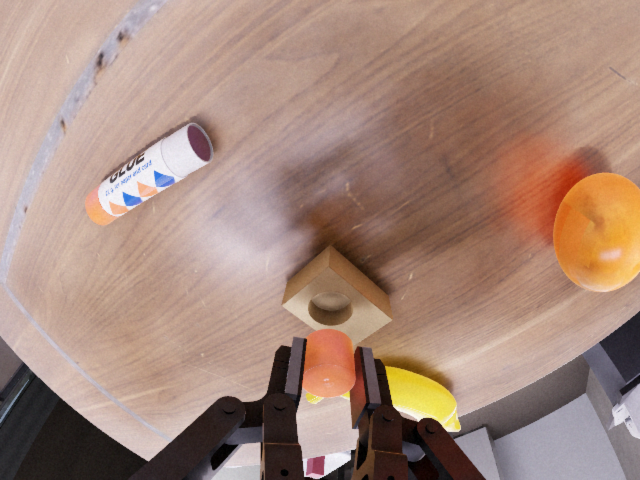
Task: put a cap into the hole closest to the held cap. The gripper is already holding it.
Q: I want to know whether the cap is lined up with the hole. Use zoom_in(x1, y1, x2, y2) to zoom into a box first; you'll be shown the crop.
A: zoom_in(260, 270, 400, 410)
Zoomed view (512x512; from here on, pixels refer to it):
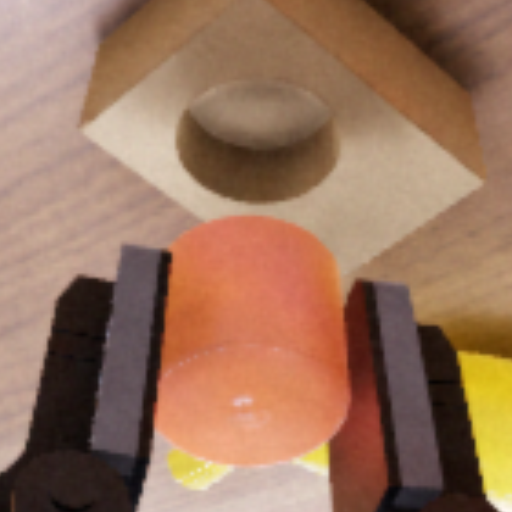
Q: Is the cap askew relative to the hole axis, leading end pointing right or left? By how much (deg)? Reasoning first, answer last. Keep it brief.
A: Leading end at (247, 285)
20 mm back along its center line: (247, 383)
If it were straight, that would be at (241, 392)
The difference has a component of 5.0 px right
At about 7.51 px/mm, that's 5.0 / 7.51 = 0.7 mm
Its back end leans asin(0.7 / 20) = 2° that way, so its leading end points left
Answer: Left, 2°
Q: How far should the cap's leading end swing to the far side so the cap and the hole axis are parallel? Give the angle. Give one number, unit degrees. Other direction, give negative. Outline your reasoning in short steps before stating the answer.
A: Leading end at (247, 285)
20 mm back along its center line: (247, 383)
If it were straight, that would be at (241, 392)
The difference has a component of 8.8 px to the near side
At about 4.35 px/mm, that's 8.8 / 4.35 = 2.0 mm
Its back end leans asin(2.0 / 20) = 6° that way, so its leading end points to the far side
Answer: -6
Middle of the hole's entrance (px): (258, 144)
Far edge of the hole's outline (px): (255, 203)
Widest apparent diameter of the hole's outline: 166 px
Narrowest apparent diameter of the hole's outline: 124 px
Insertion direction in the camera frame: [0.06, -0.46, 0.88]
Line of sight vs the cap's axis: 42°
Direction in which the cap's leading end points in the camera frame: [0.02, -0.37, 0.93]
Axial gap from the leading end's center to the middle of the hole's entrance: 32.3 mm
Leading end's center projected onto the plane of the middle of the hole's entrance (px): (255, 144)
